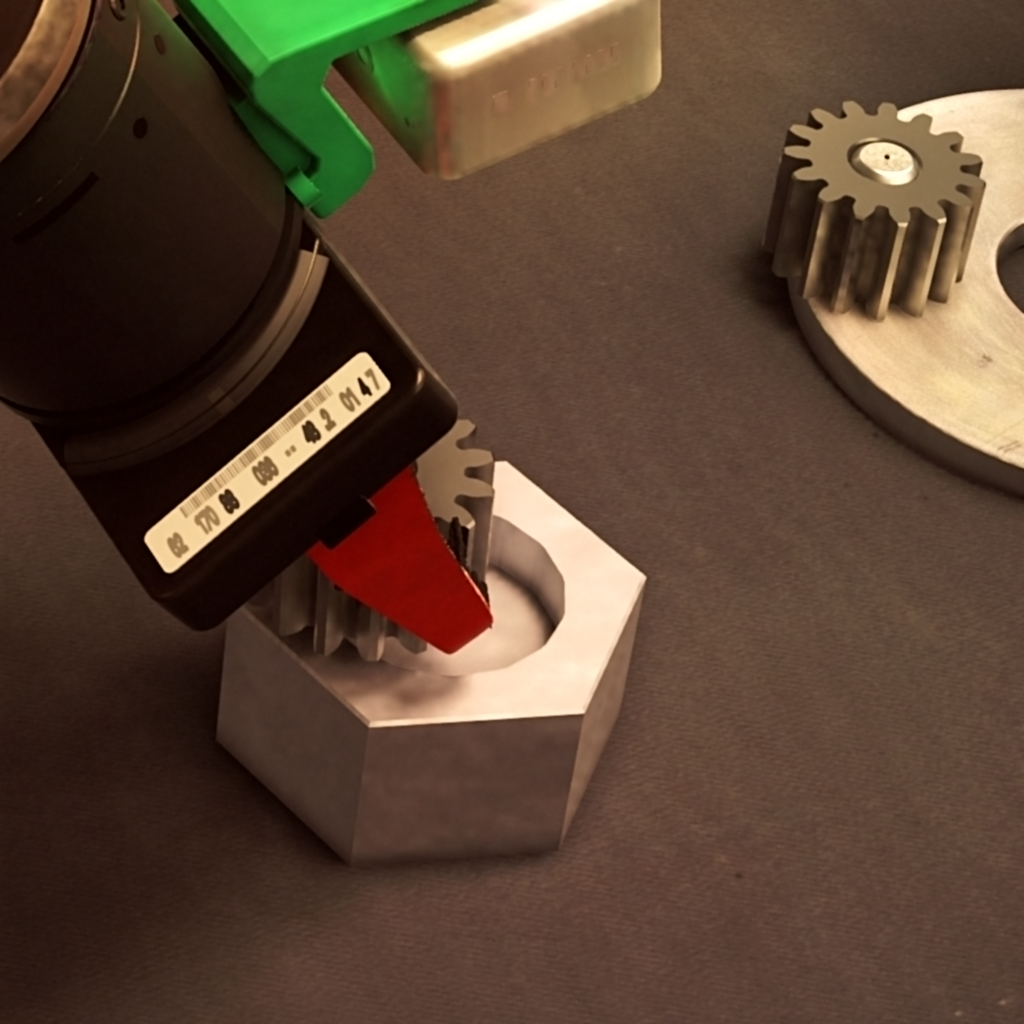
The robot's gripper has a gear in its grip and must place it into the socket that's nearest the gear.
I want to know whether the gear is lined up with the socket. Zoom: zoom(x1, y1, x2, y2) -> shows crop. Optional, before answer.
zoom(0, 280, 620, 900)
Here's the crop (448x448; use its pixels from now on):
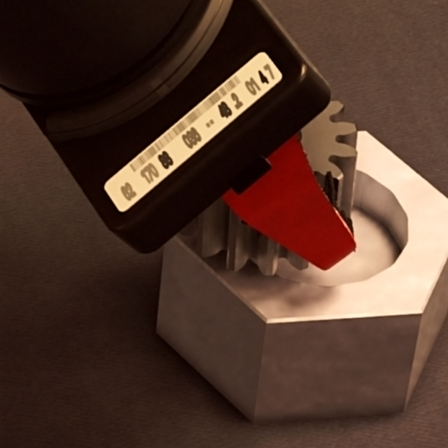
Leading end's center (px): (262, 212)
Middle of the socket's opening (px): (318, 221)
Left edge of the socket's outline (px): (227, 208)
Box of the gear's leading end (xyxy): [172, 151, 350, 275]
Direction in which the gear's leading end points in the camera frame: [-0.08, 0.72, 0.69]
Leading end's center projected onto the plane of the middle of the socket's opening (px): (260, 226)

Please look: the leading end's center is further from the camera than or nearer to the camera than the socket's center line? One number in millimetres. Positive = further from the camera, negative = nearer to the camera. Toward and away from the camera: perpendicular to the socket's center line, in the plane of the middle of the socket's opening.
-4.7

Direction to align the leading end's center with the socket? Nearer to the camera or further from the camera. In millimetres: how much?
4.7 mm further

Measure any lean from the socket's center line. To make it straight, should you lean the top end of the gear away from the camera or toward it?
away

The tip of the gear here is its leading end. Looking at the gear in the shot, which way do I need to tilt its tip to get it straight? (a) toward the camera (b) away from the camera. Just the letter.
a

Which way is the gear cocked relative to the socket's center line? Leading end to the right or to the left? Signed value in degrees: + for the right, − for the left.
2

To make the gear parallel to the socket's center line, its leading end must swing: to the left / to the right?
Left
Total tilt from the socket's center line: 3°
